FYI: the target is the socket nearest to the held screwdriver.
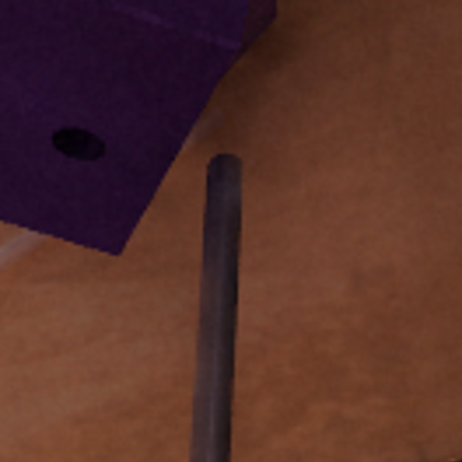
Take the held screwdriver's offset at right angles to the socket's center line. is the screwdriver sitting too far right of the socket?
yes
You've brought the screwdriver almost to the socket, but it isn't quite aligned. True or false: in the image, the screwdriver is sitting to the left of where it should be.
False
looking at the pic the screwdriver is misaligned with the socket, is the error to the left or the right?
to the right
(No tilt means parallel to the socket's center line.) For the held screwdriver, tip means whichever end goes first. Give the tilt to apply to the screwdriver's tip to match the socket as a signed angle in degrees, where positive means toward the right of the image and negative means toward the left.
+7°
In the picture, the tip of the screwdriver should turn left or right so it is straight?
right
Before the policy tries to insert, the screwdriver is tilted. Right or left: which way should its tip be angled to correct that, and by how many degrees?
Right, 7 degrees
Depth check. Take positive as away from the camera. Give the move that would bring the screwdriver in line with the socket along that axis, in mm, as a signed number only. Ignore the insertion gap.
+6.5
